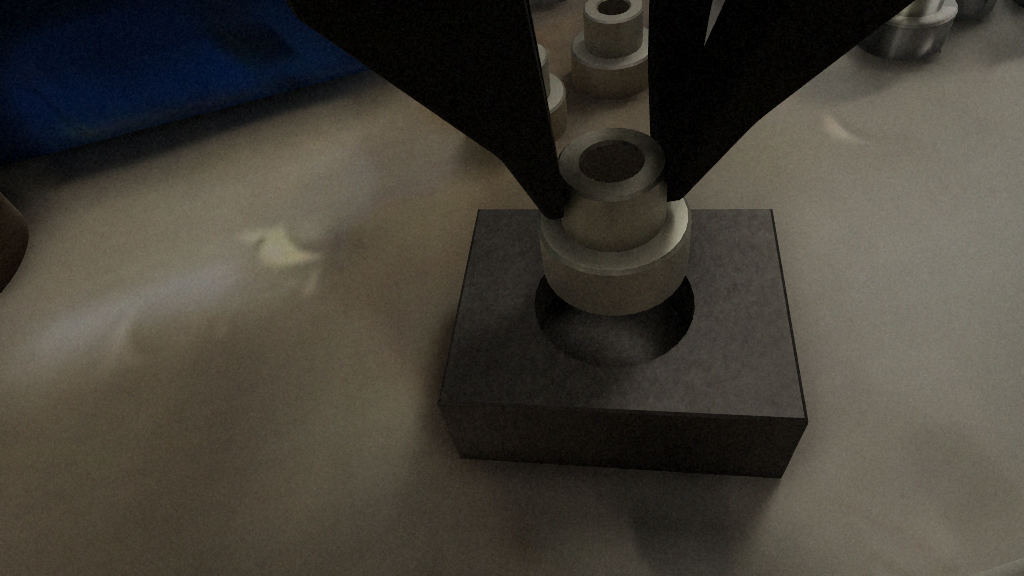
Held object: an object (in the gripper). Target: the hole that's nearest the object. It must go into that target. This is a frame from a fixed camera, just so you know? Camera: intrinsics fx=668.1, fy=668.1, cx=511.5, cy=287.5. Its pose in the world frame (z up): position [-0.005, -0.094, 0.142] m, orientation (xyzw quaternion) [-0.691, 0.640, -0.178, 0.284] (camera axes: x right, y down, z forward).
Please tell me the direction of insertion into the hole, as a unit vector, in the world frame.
[0.00, 0.00, -1.00]

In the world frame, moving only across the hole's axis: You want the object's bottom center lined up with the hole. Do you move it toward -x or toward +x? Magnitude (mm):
2.8 mm -x

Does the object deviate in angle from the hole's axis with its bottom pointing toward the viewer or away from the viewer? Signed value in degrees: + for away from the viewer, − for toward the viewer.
-1.1

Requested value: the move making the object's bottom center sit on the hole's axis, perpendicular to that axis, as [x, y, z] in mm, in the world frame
[-2.8, 0.2, 0.0]

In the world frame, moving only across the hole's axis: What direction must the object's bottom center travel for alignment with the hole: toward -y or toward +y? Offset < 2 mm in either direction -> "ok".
ok

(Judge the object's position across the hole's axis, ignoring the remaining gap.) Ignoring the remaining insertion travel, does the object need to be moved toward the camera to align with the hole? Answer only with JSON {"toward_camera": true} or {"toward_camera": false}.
{"toward_camera": true}

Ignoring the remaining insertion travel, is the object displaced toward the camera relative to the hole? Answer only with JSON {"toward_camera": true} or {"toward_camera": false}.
{"toward_camera": false}
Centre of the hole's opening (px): (613, 299)
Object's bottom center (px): (614, 258)
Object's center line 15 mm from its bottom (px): (612, 205)
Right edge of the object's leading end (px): (687, 257)
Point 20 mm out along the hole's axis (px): (613, 236)
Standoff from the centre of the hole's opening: 10.3 mm
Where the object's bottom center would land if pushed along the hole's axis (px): (614, 289)
